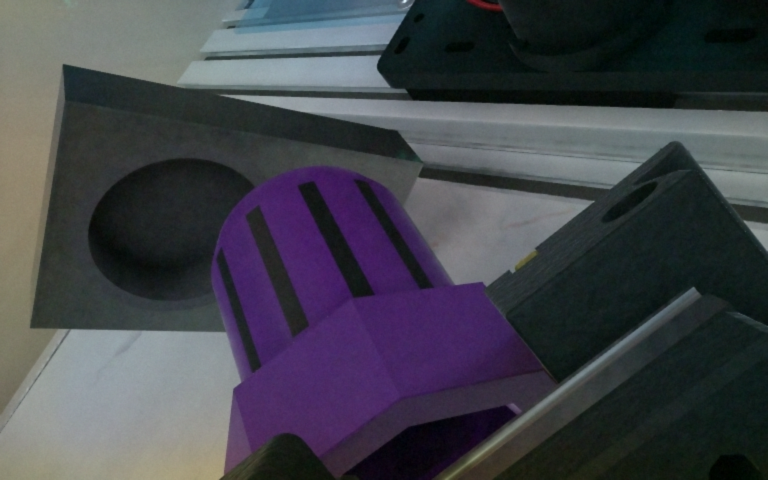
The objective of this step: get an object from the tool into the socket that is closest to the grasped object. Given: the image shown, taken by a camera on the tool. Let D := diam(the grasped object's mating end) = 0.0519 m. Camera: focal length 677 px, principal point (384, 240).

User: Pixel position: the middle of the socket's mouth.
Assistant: (182, 234)
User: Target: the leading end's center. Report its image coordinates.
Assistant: (305, 239)
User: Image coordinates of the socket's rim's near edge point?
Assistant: (151, 163)
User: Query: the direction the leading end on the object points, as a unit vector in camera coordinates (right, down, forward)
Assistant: [-0.37, -0.62, 0.69]
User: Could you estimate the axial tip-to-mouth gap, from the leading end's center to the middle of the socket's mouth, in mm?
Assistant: 40
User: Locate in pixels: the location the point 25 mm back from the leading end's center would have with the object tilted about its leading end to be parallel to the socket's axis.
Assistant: (335, 301)
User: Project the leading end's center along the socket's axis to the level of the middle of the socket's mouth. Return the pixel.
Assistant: (268, 163)
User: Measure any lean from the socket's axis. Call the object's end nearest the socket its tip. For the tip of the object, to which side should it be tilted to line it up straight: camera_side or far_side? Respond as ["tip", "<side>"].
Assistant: ["tip", "far_side"]
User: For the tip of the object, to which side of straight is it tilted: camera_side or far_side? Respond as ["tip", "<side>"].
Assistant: ["tip", "camera_side"]
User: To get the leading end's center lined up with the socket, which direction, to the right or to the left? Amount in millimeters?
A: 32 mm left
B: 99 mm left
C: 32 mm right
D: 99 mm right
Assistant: A
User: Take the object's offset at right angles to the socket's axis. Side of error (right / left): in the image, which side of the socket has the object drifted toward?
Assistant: Right
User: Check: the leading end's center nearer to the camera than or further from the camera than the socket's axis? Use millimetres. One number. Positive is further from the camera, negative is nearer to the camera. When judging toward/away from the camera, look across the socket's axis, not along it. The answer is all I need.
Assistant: -15
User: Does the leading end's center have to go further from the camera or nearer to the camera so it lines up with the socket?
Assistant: further
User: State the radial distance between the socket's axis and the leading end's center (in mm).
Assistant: 35
